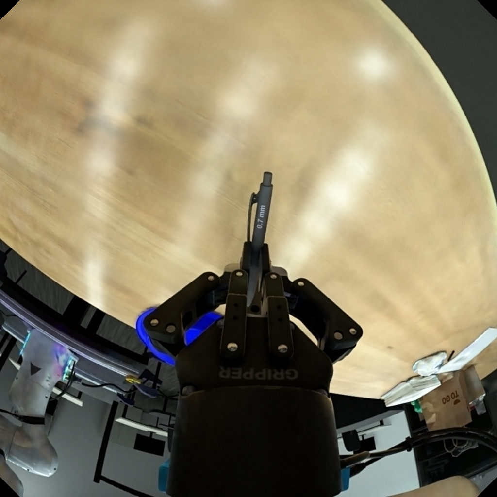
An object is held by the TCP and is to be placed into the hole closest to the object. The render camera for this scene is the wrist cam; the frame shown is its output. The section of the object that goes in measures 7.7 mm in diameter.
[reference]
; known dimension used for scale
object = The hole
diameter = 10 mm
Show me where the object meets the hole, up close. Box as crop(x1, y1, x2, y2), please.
crop(200, 260, 300, 360)
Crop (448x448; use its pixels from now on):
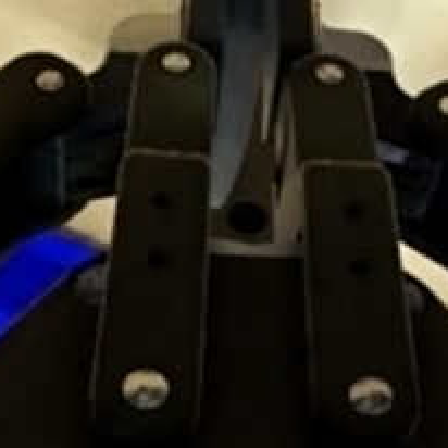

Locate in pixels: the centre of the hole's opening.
(247, 217)

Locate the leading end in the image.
(214, 202)

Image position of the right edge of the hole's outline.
(267, 220)

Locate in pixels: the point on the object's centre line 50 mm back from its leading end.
(237, 39)

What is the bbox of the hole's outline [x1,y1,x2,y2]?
[226, 201, 268, 234]

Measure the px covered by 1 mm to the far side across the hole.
3.2

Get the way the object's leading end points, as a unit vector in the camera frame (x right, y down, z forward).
[-0.09, 0.81, 0.58]

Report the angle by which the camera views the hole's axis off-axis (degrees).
39.4°

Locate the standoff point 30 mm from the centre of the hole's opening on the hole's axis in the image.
(262, 131)

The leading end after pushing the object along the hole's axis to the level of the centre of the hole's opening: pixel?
(211, 222)

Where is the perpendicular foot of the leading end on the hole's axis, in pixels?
(250, 196)

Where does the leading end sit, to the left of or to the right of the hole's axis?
left

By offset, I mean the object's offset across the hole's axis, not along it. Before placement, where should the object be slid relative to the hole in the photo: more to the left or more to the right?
It should be slid more to the right.

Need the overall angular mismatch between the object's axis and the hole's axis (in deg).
0.5°
